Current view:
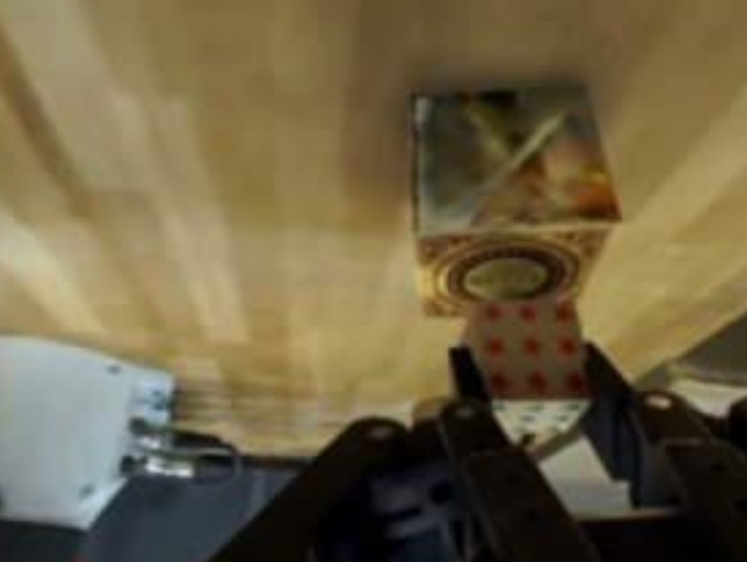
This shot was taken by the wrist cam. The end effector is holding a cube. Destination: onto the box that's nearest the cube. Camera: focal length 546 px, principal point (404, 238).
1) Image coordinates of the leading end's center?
(512, 321)

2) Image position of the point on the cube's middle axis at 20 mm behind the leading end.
(522, 383)

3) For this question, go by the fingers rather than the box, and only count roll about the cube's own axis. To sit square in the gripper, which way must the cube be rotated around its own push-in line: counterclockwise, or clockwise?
It must be rotated counterclockwise, by 7 degrees.

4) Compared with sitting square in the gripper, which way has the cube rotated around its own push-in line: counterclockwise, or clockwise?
It has rotated clockwise, by 7 degrees.

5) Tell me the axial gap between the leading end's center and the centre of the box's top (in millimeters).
15.2

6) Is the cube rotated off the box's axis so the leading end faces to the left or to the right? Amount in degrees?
1 degree left

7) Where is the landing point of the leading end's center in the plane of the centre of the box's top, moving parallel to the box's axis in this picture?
(507, 278)

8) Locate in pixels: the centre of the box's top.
(504, 278)

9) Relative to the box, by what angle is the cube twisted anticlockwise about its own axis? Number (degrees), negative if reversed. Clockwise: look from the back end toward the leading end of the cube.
-7

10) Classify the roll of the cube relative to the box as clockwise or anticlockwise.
clockwise

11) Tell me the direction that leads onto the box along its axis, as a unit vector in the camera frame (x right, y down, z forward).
[-0.01, -0.84, 0.55]
